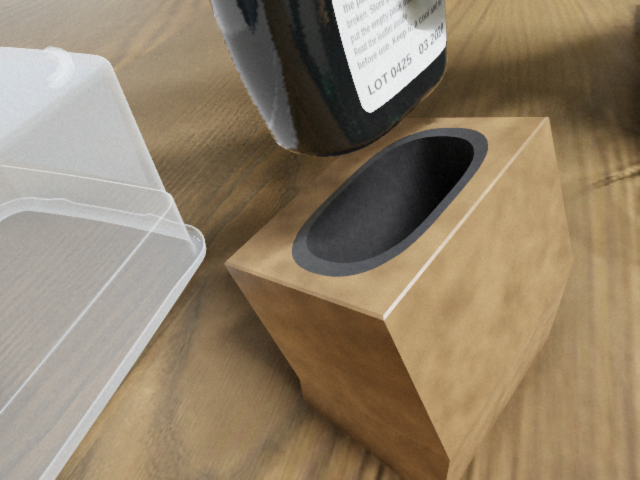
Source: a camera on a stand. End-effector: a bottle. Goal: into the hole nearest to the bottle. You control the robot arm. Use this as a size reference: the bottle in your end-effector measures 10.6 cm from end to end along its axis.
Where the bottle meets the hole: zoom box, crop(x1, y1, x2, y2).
crop(200, 0, 580, 380)
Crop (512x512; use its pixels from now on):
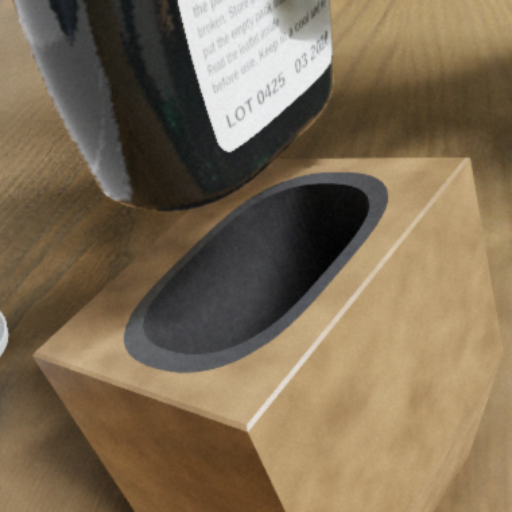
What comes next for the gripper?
Swing the bottle's tail end 6.3° left and 5.3° farther from the camera, pivoting on its leading end. Shift the bottle 1.5 mm left and 2.7 mm farther from the camera. Then push it straight in.
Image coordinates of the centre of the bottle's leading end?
(221, 143)
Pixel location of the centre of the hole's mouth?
(257, 259)
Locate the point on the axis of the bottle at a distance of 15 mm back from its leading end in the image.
(201, 63)
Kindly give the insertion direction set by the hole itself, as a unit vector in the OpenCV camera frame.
[0.38, 0.76, 0.53]
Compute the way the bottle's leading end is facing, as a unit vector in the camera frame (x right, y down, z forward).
[0.27, 0.74, 0.62]
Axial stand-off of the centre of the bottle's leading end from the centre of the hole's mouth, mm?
27.1 mm
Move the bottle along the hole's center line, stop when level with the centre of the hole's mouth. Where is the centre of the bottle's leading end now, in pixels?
(266, 263)
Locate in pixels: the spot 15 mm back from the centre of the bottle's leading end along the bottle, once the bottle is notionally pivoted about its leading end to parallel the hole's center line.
(191, 65)
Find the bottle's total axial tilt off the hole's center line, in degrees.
8.2
